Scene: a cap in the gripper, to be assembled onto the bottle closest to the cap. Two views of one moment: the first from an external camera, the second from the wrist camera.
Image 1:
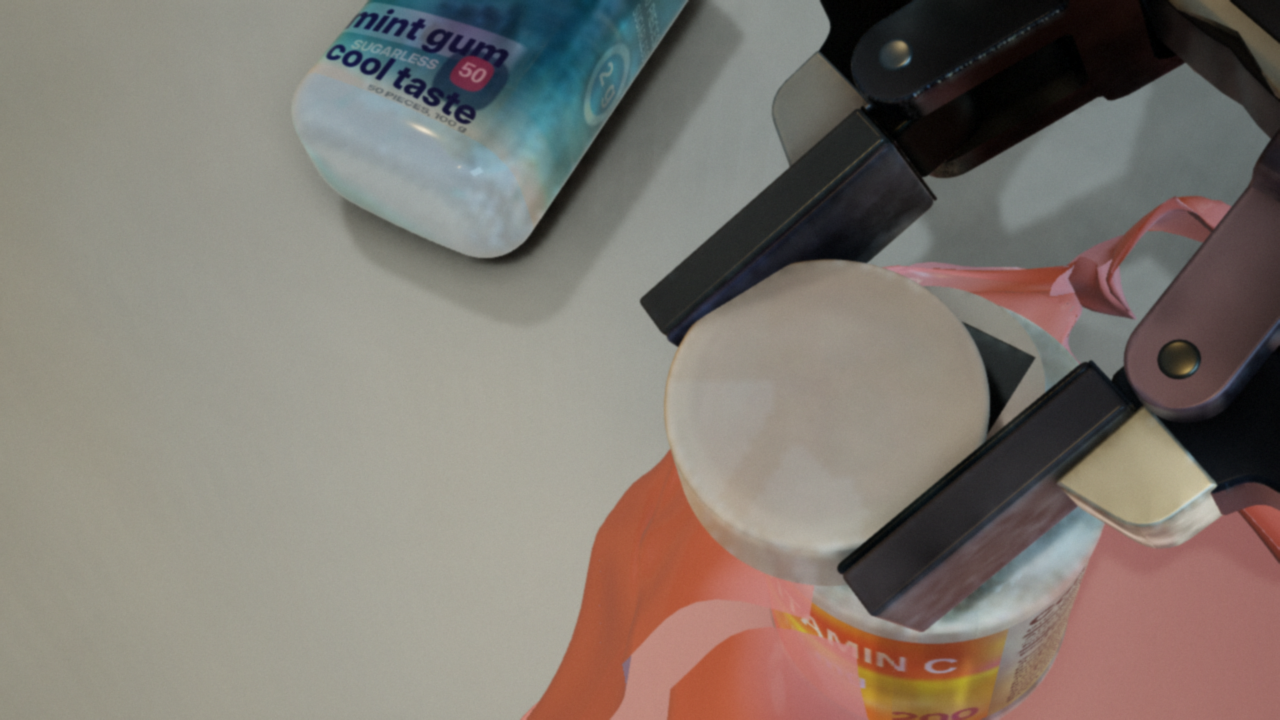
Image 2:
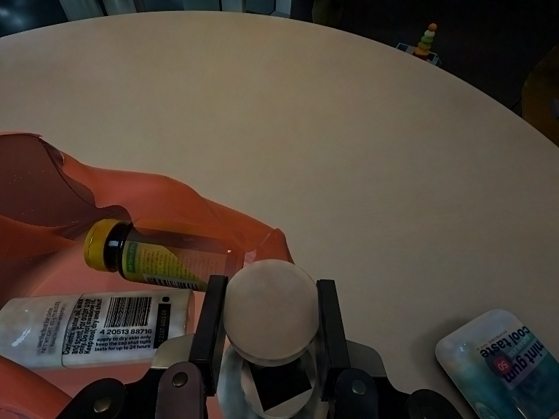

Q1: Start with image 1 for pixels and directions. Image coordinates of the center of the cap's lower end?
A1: (827, 439)
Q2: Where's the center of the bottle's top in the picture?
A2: (930, 381)
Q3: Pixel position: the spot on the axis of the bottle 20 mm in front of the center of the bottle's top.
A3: (935, 308)
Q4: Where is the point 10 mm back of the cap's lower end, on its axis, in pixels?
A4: (824, 405)
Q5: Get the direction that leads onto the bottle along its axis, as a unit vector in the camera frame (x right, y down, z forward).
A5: [0.14, 0.47, 0.87]
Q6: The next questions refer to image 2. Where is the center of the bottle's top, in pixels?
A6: (278, 372)
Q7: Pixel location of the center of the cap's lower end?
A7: (271, 314)
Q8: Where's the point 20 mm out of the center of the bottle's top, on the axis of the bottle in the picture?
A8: (281, 364)
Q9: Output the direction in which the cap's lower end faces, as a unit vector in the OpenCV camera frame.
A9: [-0.04, 0.59, 0.81]
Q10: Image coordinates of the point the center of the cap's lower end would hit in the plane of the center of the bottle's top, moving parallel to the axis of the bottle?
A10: (270, 322)
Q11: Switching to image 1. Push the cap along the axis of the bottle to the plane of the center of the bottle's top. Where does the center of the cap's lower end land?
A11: (830, 478)
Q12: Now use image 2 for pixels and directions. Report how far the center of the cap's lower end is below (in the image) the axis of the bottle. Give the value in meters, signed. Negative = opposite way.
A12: -0.0198
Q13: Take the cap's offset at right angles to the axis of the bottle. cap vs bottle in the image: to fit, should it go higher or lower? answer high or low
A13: low
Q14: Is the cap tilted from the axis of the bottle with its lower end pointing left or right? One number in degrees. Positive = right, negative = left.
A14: 0
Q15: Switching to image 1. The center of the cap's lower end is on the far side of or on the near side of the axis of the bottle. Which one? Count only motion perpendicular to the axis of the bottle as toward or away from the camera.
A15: Near side
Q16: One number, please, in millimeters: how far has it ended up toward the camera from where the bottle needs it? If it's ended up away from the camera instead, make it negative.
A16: +15.0 mm
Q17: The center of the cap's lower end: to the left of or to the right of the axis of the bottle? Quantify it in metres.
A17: 0.0135 m left
